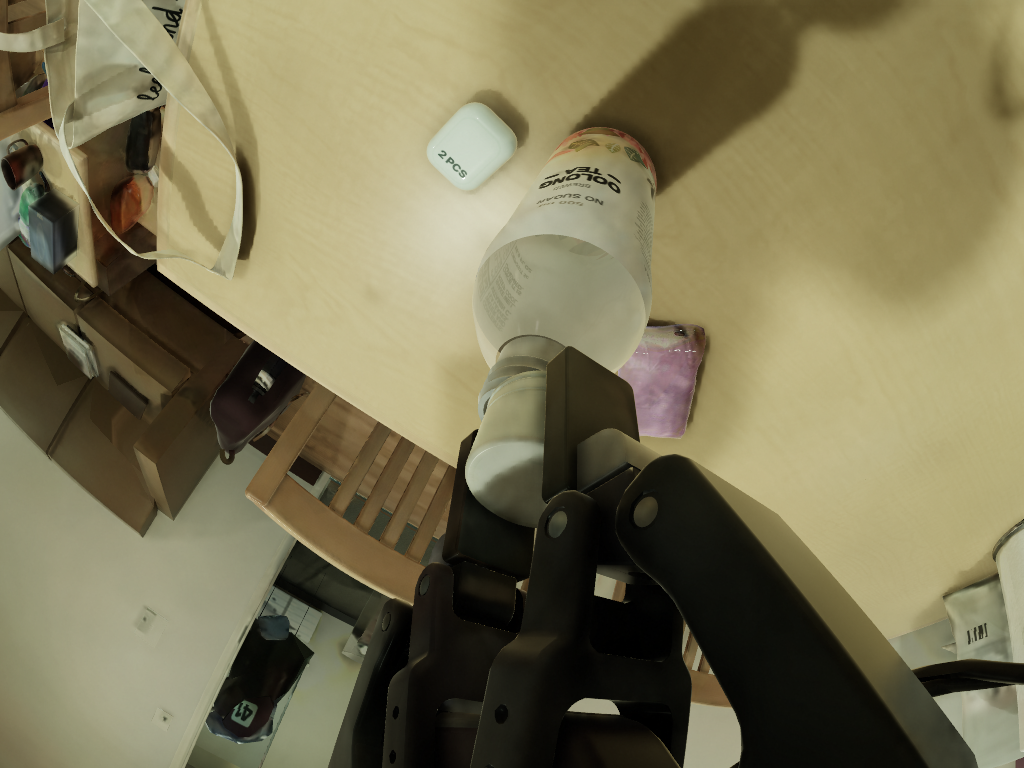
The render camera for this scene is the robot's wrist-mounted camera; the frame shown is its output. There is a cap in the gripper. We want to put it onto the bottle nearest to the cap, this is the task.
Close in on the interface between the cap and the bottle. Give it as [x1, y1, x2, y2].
[420, 280, 700, 560]
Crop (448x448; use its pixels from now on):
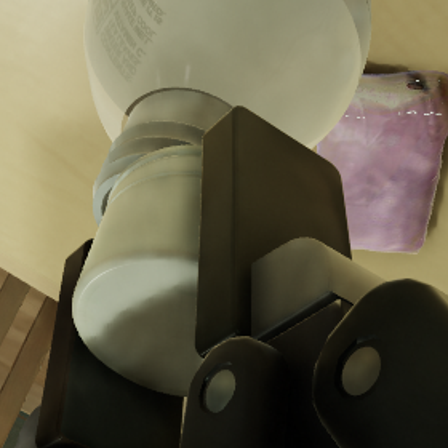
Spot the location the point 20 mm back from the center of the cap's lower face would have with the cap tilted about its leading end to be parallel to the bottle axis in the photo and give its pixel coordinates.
[176, 326]
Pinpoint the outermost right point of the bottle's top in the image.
[231, 244]
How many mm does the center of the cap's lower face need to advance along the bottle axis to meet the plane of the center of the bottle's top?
5 mm
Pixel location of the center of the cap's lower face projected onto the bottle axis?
[154, 244]
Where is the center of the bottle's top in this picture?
[161, 222]
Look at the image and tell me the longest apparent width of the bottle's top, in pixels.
145 px
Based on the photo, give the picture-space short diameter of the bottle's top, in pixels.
93 px
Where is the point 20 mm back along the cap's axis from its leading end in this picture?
[180, 318]
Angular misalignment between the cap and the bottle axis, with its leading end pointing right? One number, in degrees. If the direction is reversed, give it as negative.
-1
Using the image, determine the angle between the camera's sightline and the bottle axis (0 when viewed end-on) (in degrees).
50°
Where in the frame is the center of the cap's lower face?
[205, 225]
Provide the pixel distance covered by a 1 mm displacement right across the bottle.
5.8
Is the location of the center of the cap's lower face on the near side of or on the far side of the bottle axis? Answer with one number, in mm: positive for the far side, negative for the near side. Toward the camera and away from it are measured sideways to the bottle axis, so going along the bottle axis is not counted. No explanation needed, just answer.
-9
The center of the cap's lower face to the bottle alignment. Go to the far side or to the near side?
Far side
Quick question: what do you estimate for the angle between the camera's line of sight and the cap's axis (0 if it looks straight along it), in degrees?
43°
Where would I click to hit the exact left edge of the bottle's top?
[92, 200]
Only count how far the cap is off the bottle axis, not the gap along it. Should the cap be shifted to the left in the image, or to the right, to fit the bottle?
It should be shifted to the left.
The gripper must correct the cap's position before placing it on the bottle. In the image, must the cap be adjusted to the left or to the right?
To the left
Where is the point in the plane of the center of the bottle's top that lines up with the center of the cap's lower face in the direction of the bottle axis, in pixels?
[212, 203]
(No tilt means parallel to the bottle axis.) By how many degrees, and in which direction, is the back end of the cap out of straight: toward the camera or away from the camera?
6°, toward the camera
